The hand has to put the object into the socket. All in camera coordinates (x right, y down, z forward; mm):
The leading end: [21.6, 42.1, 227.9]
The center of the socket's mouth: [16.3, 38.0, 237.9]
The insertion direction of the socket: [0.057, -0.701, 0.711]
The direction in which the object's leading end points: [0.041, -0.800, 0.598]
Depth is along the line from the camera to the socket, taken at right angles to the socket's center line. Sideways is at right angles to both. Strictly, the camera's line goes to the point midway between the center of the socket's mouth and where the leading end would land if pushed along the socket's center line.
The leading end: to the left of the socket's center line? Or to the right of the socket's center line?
right
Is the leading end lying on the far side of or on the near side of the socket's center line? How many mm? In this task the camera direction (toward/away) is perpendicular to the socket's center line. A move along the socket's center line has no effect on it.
4 mm to the near side
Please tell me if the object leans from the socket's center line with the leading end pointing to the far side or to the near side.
near side
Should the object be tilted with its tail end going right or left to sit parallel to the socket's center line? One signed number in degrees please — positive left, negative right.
0.4
